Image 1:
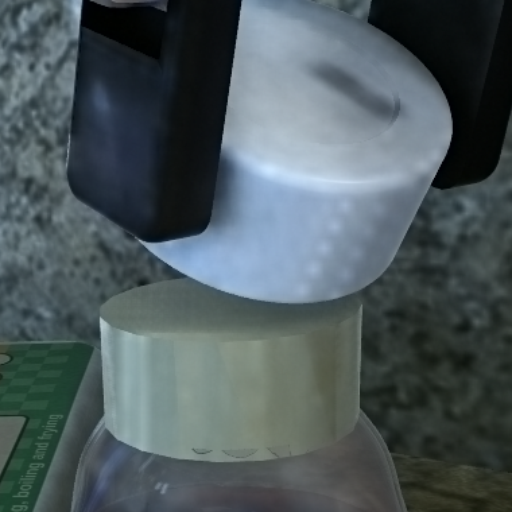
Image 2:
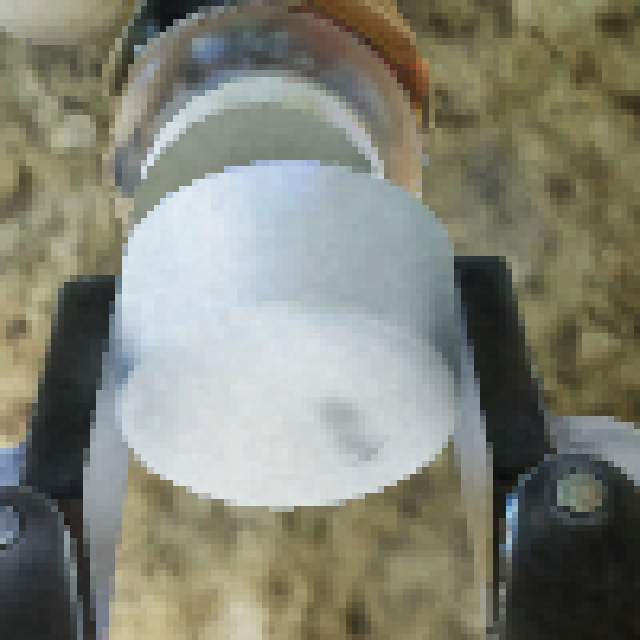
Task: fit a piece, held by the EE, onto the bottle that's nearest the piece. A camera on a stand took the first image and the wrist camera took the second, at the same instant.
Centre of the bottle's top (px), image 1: (226, 304)
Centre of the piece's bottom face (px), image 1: (250, 195)
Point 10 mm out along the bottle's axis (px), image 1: (225, 233)
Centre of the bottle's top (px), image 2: (259, 236)
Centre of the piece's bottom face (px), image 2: (290, 273)
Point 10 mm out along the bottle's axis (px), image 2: (257, 261)
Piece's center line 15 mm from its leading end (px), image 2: (289, 384)
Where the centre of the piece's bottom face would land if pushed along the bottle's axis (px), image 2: (290, 235)
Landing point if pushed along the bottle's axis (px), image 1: (250, 299)

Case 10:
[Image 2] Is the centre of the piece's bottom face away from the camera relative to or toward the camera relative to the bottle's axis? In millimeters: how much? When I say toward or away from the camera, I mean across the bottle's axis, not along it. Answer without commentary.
0 mm

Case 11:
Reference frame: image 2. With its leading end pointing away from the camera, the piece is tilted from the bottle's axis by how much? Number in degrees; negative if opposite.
-34

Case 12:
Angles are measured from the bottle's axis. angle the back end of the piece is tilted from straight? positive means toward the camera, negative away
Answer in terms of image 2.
-34°

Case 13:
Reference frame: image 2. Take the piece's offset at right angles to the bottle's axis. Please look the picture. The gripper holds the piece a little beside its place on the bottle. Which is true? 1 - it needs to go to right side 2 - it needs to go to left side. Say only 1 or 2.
2

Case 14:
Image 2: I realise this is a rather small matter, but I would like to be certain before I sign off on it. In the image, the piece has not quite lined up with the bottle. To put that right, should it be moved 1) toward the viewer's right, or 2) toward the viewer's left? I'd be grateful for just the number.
2

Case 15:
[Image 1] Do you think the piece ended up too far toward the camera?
No
